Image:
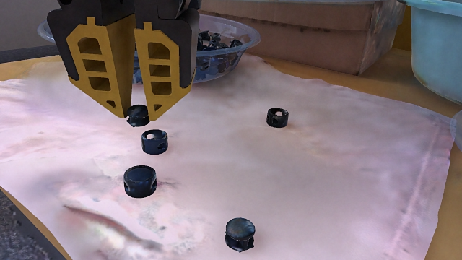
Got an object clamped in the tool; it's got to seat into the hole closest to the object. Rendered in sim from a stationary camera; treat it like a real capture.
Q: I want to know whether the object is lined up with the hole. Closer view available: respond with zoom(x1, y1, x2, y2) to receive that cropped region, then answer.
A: zoom(90, 70, 190, 170)
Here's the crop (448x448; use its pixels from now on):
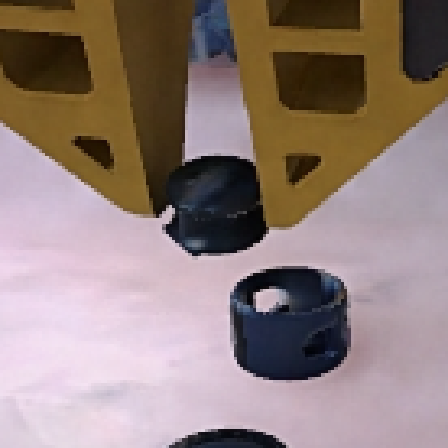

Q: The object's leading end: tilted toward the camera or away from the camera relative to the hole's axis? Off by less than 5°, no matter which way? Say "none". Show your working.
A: Leading end at x=220, y=227
10 mm back along its center line: x=213, y=165
If it were straight, that would be at x=216, y=158
The difference has a component of 5.8 px toward the camera
At about 2.94 px/mm, that's 5.8 / 2.94 = 2.0 mm
Its back end leans asin(2.0 / 10) = 12° that way, so its leading end points away from the camera
Answer: away

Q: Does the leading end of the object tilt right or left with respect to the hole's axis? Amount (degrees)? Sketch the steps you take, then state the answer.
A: Leading end at x=220, y=227
10 mm back along its center line: x=213, y=165
If it were straight, that would be at x=216, y=158
The difference has a component of 3.4 px left
At about 7.86 px/mm, that's 3.4 / 7.86 = 0.4 mm
Its back end leans asin(0.4 / 10) = 2° that way, so its leading end points right
Answer: right, 2°
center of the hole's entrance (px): x=289, y=290
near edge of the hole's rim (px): x=291, y=313
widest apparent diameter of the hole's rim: 97 px
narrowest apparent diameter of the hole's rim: 43 px
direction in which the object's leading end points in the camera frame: [-0.07, 0.78, 0.62]

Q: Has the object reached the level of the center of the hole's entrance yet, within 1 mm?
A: no
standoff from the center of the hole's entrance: 11.1 mm
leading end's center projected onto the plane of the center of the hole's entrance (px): x=225, y=299
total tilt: 12°
